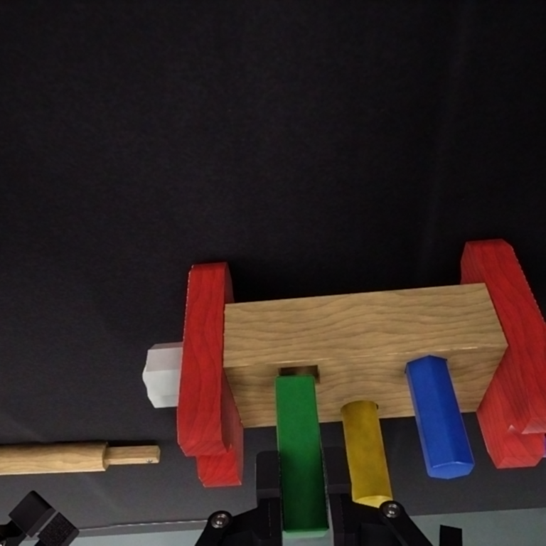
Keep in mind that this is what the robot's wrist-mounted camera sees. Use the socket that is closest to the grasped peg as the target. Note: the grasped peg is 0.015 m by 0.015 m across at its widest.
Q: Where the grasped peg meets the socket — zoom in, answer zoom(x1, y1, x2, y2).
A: zoom(180, 340, 380, 540)
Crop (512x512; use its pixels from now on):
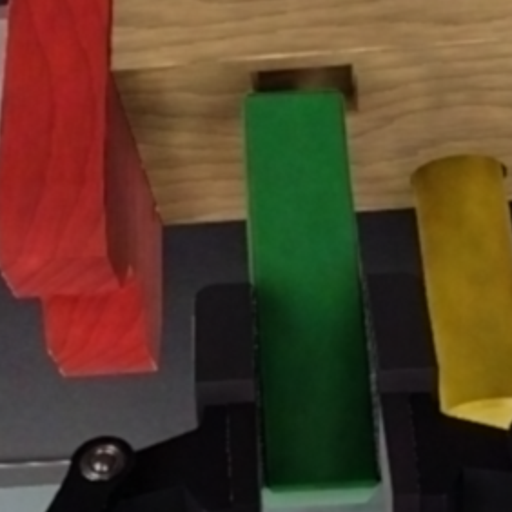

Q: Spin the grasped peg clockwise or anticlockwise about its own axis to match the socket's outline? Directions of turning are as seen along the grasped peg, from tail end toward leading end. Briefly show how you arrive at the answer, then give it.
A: Across its leading end, its midline runs from (242, 110) to (339, 105)
Matched to the socket, that would run from (242, 111) to (339, 103)
So it's rolled about 5° clockwise
Answer: Anticlockwise

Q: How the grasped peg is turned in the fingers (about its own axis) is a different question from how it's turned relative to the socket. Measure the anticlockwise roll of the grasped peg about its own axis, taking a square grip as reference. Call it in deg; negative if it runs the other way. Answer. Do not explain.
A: -3

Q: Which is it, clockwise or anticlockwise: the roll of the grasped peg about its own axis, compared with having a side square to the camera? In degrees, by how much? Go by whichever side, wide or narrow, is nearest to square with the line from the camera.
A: Clockwise, 4°

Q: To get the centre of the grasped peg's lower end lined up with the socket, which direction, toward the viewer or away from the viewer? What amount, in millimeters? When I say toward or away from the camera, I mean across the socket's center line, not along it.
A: Away, 2.2 mm

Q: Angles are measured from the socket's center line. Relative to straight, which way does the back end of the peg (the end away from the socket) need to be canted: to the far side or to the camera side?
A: Camera side

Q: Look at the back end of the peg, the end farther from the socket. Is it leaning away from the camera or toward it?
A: Away

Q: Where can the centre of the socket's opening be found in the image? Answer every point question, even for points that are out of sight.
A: (305, 93)

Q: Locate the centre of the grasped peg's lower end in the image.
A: (290, 107)

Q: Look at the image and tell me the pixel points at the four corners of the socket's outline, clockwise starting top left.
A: (251, 72), (354, 64), (356, 113), (259, 120)

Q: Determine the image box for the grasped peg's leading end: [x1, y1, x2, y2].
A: [241, 86, 343, 128]

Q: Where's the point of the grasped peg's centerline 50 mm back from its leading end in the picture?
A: (318, 465)

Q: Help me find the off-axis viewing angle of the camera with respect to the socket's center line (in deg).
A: 62°

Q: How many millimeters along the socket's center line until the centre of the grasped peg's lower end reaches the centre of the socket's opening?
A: 3.5 mm

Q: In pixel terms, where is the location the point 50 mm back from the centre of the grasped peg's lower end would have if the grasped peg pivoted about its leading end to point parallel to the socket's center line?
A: (313, 456)

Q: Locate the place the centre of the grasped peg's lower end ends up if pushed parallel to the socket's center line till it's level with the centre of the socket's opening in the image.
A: (289, 87)

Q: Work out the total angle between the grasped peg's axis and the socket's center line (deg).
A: 6°
